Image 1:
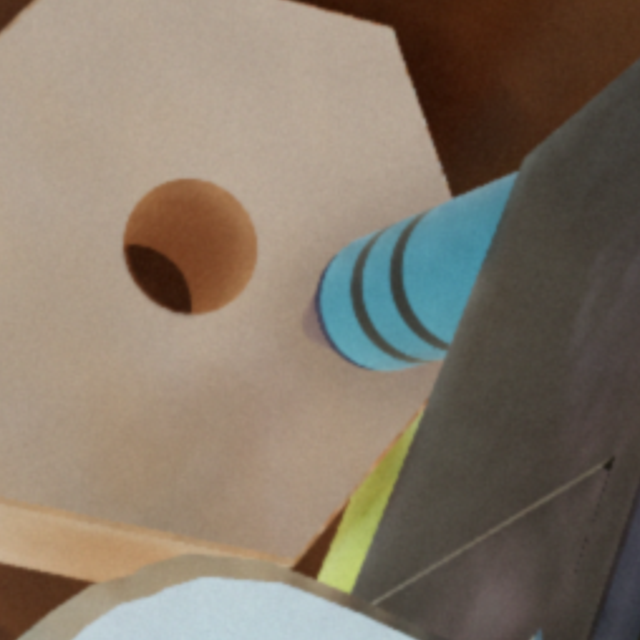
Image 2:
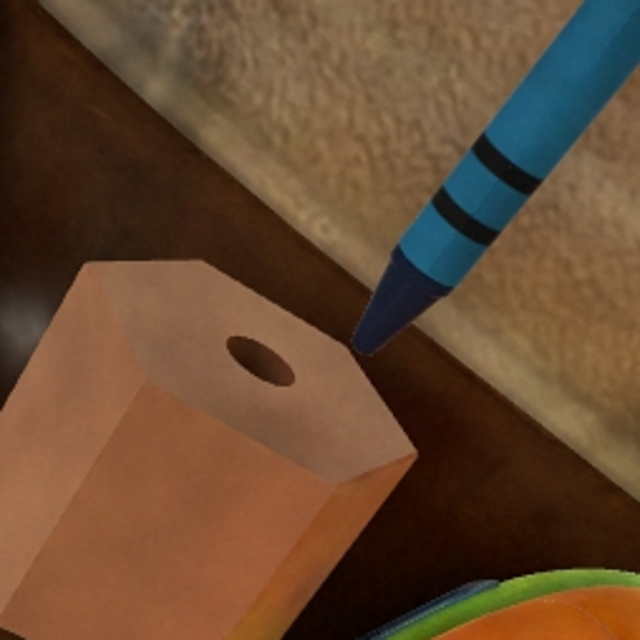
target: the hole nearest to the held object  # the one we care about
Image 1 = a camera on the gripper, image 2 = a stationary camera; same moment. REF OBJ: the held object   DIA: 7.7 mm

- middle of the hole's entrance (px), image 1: x=191, y=246
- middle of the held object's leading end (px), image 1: x=321, y=323
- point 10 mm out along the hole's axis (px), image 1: x=225, y=211
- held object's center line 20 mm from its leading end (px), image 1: x=430, y=287
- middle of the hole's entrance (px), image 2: x=261, y=360
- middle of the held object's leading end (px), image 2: x=359, y=349
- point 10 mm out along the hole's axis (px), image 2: x=307, y=290
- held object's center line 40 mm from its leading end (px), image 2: x=606, y=38
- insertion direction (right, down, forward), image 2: [-0.56, 0.74, 0.37]
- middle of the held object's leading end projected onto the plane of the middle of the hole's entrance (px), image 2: x=315, y=413
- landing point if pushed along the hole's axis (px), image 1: x=284, y=347
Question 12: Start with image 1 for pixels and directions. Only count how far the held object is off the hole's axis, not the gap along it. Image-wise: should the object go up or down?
Up
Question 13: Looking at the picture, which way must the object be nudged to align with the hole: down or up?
Up
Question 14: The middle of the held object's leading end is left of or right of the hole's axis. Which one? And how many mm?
right, 6.4 mm
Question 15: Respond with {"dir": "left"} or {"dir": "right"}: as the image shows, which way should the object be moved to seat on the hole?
{"dir": "left"}
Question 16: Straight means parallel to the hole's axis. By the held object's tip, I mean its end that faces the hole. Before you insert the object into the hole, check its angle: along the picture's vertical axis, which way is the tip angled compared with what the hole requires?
Up
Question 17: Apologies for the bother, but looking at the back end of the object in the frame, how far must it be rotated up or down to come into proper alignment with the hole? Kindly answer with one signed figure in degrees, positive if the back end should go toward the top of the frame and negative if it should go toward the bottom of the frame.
+5°
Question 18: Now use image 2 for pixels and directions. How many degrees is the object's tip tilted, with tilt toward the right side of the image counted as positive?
-3°
